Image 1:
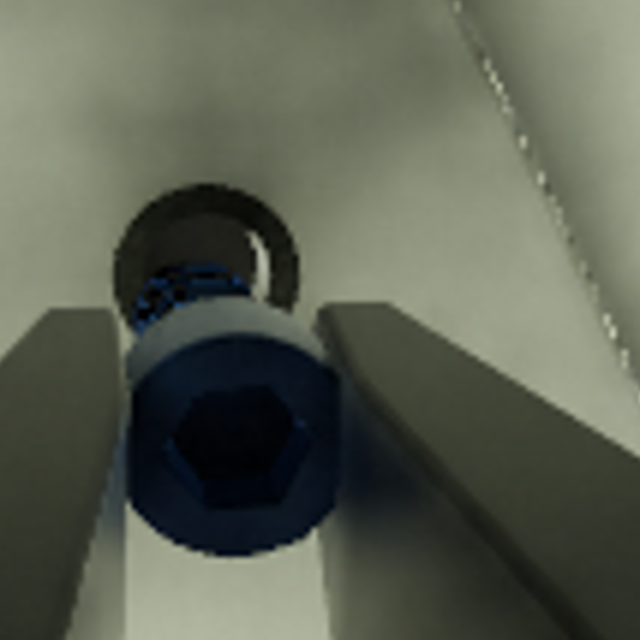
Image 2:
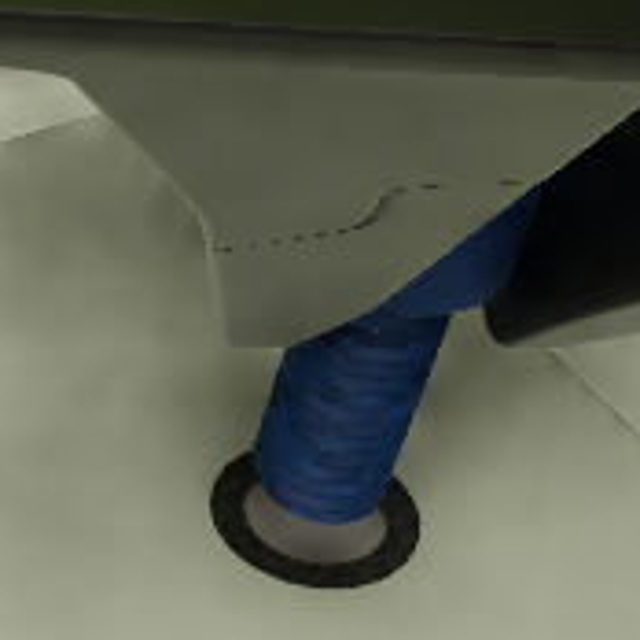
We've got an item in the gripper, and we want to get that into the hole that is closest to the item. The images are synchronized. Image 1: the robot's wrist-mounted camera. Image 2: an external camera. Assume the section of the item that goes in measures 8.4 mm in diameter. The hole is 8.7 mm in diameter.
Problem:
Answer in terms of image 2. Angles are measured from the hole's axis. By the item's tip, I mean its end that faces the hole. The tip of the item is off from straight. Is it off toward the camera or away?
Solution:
away

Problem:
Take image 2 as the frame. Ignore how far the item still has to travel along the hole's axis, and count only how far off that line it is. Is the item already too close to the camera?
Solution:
Yes

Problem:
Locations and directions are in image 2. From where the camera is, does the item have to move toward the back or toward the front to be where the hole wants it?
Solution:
back

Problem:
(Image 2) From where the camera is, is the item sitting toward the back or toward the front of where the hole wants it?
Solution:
front

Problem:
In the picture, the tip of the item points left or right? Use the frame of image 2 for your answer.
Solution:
left

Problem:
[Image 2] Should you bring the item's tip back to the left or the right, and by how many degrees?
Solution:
The right, 4°
